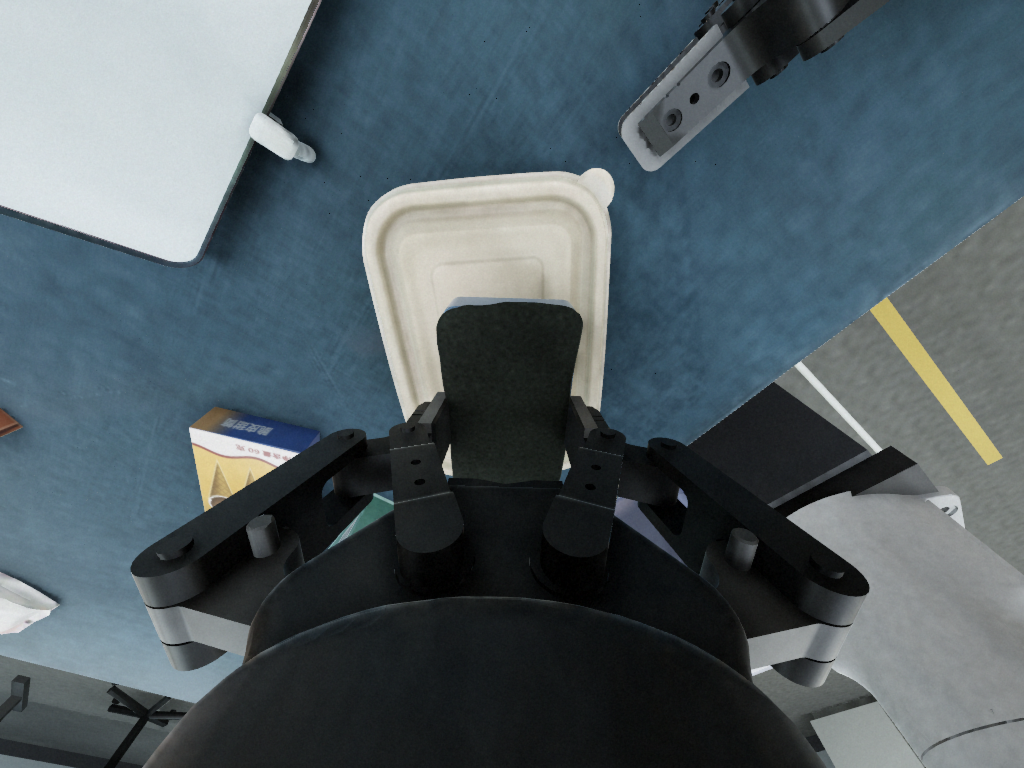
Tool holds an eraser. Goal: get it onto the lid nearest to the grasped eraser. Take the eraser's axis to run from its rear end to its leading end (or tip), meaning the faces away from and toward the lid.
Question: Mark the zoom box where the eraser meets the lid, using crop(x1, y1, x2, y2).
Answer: crop(260, 90, 700, 530)
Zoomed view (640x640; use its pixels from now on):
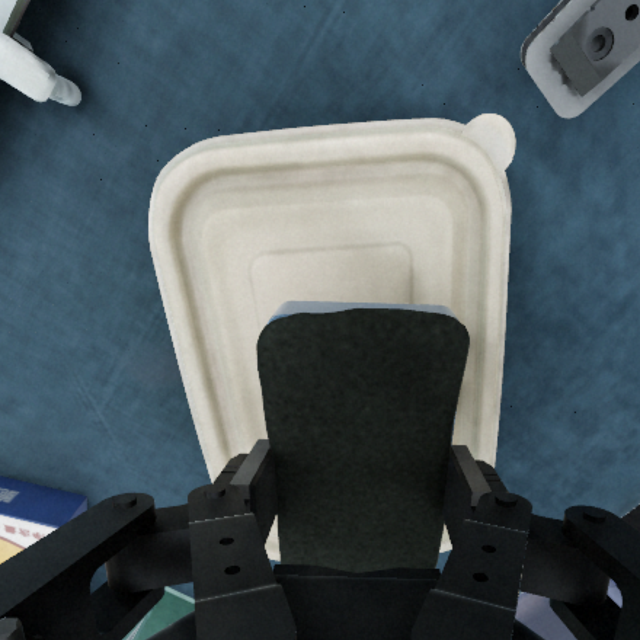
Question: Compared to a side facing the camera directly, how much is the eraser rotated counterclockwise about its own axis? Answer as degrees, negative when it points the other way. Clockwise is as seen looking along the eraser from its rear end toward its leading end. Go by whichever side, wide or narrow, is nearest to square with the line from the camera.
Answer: 0
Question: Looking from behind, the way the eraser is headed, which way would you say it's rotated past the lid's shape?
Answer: Clockwise.
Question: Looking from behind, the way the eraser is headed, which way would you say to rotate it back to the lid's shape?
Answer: Counterclockwise.
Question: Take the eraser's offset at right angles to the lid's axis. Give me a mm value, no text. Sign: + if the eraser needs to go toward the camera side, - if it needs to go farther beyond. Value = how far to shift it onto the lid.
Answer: 5.1
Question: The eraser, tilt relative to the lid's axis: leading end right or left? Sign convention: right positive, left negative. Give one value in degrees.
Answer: -1
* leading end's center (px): [361, 455]
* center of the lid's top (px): [341, 400]
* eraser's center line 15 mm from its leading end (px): [361, 481]
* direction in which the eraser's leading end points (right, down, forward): [0.00, -0.50, 0.87]
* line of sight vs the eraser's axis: 33 deg
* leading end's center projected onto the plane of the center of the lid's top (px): [363, 414]
